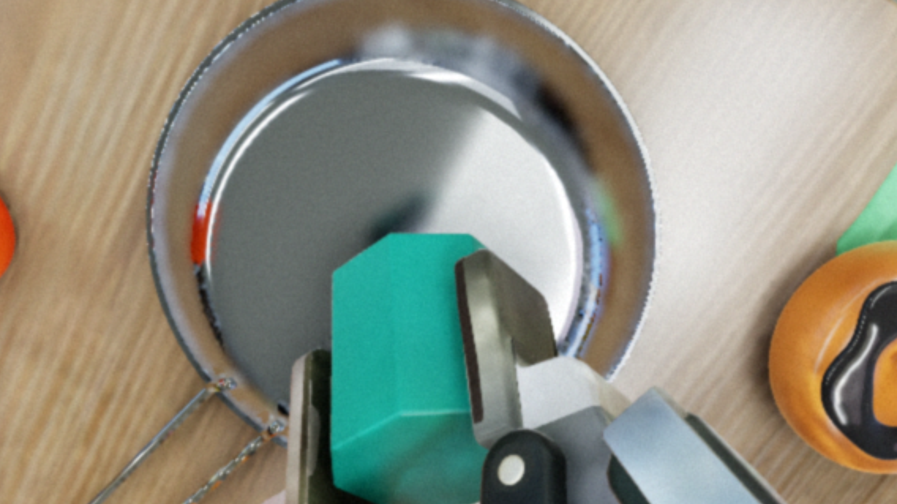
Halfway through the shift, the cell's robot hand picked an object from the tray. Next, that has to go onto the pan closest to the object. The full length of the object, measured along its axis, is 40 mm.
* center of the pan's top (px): (397,269)
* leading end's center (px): (424,294)
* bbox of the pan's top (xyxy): [202, 65, 590, 443]
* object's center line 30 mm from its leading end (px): (435,418)
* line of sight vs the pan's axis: 14°
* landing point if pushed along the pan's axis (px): (428,275)

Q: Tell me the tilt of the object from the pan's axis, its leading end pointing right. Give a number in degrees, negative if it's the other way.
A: -6

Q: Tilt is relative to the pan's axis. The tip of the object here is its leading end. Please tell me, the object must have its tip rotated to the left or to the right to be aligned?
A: To the right.

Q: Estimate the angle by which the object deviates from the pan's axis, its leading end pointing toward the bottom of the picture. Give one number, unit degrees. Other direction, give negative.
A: -35

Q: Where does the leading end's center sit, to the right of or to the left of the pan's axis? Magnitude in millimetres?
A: right, 7 mm

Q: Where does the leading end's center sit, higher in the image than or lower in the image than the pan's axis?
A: lower
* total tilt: 36°
